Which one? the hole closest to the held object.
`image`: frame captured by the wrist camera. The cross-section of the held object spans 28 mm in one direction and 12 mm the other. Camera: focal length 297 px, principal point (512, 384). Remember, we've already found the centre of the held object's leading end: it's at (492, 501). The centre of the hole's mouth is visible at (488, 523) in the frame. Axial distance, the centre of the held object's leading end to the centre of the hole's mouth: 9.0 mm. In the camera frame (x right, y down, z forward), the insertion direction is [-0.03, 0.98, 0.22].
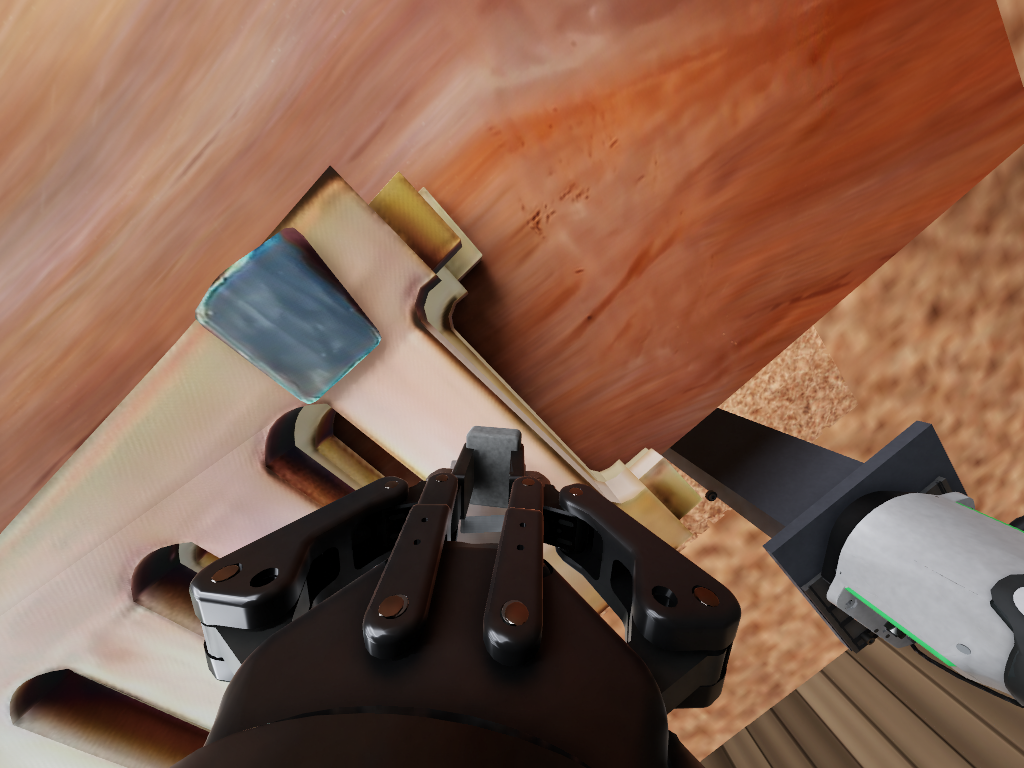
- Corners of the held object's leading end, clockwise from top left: (471, 492), (518, 497), (515, 510), (466, 505)
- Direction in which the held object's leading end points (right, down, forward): [-0.03, 0.97, 0.23]
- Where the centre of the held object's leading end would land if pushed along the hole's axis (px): (492, 515)

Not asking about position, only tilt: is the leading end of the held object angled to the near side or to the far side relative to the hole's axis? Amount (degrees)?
Far side, 1°

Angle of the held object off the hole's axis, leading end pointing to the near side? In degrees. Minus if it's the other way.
-1

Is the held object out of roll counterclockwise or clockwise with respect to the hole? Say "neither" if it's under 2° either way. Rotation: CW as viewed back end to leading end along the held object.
Clockwise

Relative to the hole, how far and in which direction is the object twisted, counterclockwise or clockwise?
It's twisted 13° clockwise.

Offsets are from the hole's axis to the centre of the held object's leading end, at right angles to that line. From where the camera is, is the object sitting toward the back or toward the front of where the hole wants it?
back

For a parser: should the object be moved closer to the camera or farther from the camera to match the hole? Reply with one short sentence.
It should be moved closer to the camera.

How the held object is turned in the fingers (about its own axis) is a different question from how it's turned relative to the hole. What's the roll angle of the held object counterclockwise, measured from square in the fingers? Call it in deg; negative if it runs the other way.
-6

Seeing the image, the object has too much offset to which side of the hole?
The right
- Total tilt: 1°
